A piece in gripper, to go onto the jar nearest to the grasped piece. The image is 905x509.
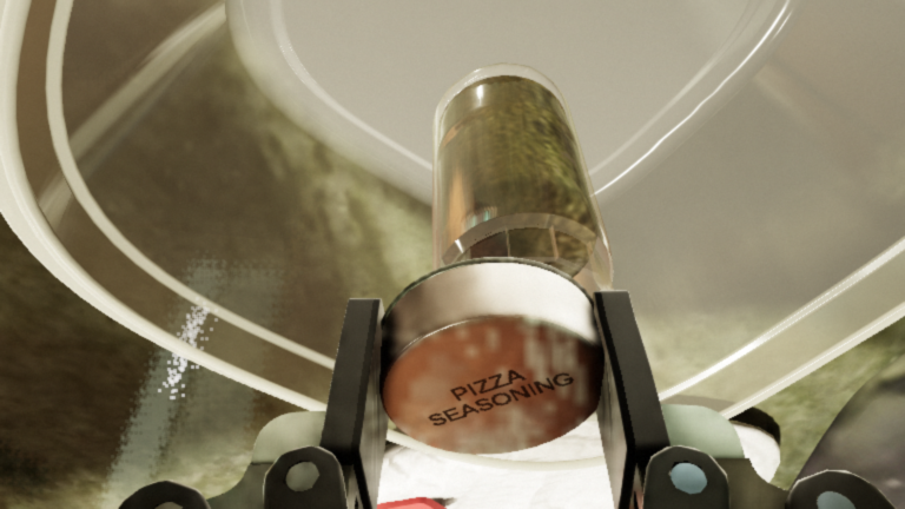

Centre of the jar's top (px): (529, 322)
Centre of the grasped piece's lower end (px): (488, 335)
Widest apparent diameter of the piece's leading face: 220 px
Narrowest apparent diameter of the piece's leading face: 146 px
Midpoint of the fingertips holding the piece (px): (491, 320)
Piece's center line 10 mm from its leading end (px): (492, 374)
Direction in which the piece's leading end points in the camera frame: [-0.04, -0.67, 0.74]
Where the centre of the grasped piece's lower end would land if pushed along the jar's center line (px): (486, 311)
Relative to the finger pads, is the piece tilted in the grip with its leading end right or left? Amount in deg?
3.8° left
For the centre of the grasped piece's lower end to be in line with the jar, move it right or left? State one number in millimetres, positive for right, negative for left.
8.8
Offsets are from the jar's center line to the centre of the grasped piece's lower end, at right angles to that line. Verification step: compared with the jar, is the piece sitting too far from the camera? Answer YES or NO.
NO
